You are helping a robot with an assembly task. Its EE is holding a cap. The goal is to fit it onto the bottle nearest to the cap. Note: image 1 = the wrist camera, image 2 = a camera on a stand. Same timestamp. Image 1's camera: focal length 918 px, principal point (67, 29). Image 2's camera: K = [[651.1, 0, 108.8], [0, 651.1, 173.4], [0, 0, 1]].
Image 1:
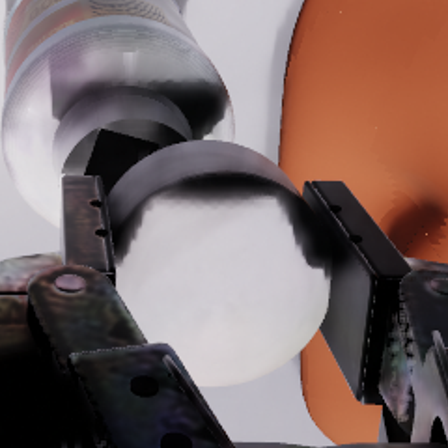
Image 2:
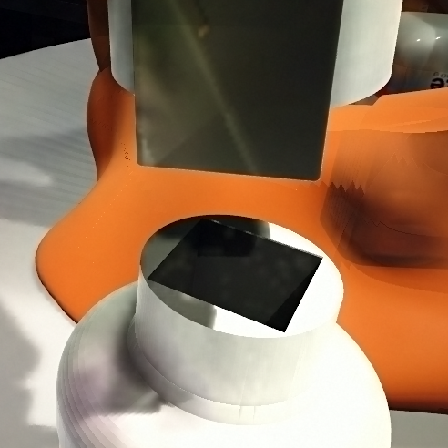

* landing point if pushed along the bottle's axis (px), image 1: (174, 167)
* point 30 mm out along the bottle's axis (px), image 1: (152, 263)
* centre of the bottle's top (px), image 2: (240, 267)
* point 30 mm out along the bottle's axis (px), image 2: (273, 84)
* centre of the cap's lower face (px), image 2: (245, 62)

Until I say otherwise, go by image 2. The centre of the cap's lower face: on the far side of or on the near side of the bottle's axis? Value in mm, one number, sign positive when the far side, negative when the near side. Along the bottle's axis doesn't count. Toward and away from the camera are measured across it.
8.9
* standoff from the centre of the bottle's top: 29.6 mm

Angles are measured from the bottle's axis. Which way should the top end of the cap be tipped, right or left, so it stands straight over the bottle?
It should be tipped right.

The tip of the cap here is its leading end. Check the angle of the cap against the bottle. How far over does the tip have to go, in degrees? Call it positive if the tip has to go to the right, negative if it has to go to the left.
-6°
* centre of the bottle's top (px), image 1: (131, 185)
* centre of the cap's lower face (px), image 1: (201, 242)
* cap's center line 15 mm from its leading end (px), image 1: (218, 282)

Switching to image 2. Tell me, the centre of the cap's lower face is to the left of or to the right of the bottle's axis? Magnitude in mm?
left, 4.1 mm
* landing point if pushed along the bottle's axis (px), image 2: (219, 232)

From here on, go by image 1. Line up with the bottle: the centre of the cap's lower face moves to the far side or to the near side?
far side

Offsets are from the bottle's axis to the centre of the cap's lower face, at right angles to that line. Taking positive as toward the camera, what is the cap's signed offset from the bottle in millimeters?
+1.0 mm
